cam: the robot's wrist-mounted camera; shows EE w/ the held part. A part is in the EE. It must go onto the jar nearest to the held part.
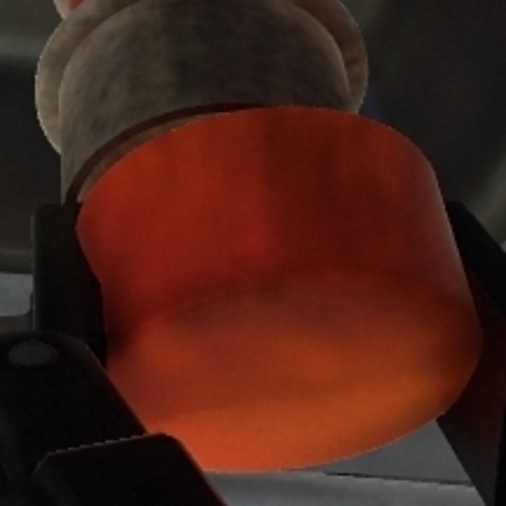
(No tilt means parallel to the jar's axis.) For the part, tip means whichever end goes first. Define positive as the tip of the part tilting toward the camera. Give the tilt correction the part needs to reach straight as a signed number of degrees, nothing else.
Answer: -6
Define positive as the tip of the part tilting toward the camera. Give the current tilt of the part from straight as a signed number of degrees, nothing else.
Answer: 6
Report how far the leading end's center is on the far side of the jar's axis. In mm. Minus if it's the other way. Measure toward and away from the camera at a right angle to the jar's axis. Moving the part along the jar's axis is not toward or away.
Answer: -2
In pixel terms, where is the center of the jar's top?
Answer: (218, 215)
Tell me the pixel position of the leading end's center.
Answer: (254, 221)
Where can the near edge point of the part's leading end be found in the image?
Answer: (238, 108)
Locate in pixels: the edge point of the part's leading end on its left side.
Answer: (78, 250)
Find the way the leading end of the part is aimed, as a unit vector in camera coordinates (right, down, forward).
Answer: [-0.06, -0.77, 0.64]
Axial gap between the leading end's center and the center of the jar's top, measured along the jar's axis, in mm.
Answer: 3 mm
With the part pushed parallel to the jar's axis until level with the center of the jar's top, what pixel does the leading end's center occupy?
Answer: (251, 200)
